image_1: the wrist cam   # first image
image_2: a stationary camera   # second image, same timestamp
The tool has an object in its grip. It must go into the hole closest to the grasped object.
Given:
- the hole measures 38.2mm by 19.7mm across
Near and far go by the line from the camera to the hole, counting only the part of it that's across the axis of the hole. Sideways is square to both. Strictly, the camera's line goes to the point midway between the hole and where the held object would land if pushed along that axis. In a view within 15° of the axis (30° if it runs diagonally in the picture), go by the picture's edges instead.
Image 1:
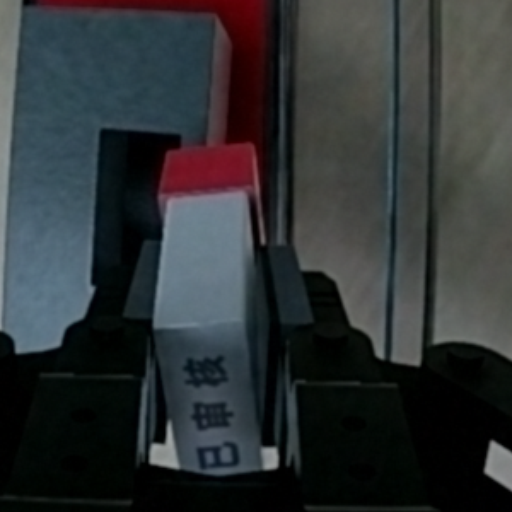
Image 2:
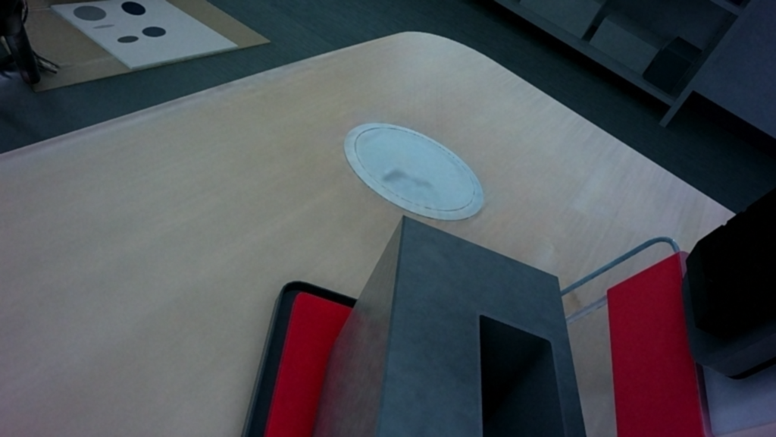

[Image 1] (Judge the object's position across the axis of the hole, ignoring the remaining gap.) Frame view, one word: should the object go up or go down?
up
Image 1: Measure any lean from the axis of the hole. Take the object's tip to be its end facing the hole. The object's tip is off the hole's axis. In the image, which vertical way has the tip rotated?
Up
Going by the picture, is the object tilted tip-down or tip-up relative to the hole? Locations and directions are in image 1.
tip-up
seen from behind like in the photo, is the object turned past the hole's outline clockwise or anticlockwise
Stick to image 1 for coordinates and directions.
anticlockwise
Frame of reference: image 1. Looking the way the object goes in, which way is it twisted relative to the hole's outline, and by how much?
Counterclockwise, 9°
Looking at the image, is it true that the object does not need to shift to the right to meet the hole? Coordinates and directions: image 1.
Yes
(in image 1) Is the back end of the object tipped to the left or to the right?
right
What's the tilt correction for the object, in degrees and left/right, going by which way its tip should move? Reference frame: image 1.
3° right
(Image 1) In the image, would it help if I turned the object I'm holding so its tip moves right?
Yes
